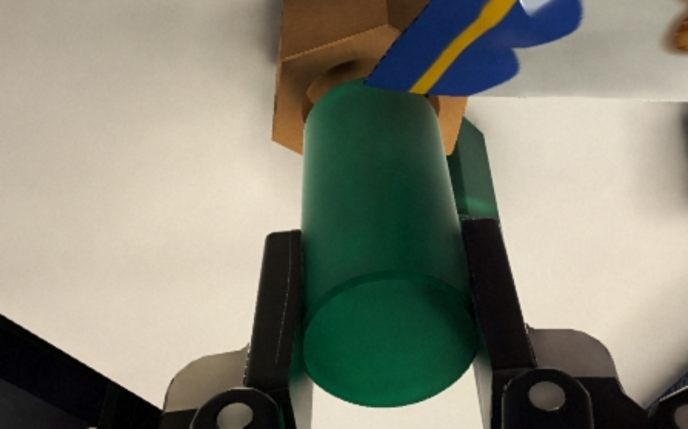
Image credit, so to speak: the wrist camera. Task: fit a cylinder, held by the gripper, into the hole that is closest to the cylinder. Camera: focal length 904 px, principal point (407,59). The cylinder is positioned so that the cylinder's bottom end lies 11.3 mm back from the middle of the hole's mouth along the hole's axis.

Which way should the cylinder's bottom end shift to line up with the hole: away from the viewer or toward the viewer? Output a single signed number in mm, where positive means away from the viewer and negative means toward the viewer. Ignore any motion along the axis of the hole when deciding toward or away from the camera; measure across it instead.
+4
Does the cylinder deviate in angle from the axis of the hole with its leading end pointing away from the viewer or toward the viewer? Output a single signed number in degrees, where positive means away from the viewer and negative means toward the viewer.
+13
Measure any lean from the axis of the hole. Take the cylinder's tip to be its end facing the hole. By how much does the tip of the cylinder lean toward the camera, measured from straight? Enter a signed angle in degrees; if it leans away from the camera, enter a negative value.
-13°
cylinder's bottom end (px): (371,134)
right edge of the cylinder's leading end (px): (439,130)
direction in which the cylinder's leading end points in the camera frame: [-0.07, -0.46, 0.88]
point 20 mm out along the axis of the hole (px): (374,175)
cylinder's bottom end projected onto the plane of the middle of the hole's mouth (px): (370,99)
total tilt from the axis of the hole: 13°
